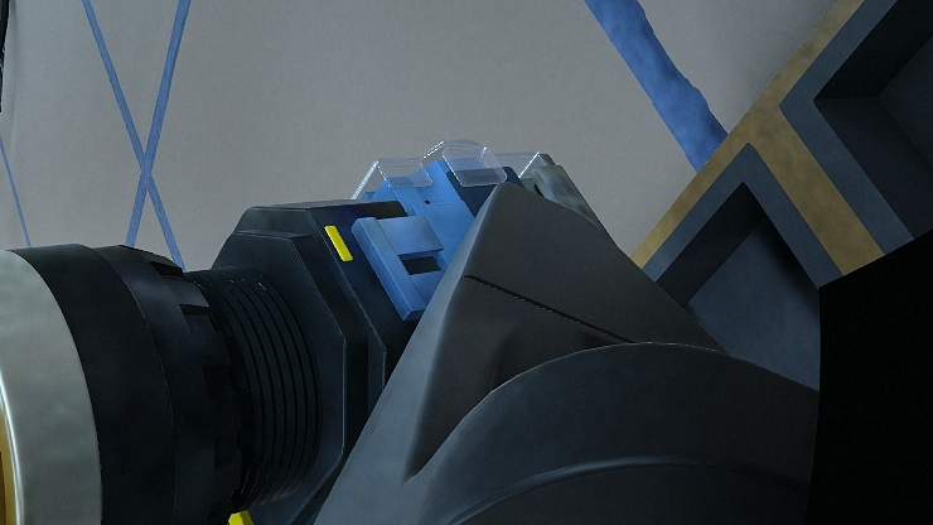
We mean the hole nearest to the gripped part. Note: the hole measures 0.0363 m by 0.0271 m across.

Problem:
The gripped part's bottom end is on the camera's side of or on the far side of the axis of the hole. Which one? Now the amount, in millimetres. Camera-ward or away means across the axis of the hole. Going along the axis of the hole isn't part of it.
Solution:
Camera's side, 4 mm
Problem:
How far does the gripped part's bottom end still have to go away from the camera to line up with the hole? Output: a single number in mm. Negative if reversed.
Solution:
+4
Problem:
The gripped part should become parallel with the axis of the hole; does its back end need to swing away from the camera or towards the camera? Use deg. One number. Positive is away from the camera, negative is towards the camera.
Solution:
+10
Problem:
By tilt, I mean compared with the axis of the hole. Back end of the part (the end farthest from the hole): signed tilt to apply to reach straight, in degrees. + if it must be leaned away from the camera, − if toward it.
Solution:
10°
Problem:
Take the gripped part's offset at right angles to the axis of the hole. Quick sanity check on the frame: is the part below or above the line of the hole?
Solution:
Above
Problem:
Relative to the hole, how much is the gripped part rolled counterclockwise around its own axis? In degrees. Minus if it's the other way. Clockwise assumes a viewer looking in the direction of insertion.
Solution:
+1
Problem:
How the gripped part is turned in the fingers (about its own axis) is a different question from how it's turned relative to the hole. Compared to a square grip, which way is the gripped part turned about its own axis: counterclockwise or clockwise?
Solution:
Clockwise
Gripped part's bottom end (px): (531, 321)
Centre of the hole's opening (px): (721, 341)
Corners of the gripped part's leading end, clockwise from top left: (549, 142), (680, 328), (515, 486), (416, 315)
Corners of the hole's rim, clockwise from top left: (743, 179), (861, 354), (701, 488), (613, 330)
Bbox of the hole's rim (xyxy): [613, 179, 861, 488]
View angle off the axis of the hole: 46°
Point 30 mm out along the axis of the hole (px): (545, 382)
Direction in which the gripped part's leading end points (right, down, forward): [0.72, -0.10, 0.69]
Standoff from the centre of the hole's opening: 33 mm
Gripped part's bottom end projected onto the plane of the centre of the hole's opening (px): (726, 283)
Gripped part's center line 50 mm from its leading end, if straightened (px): (93, 405)
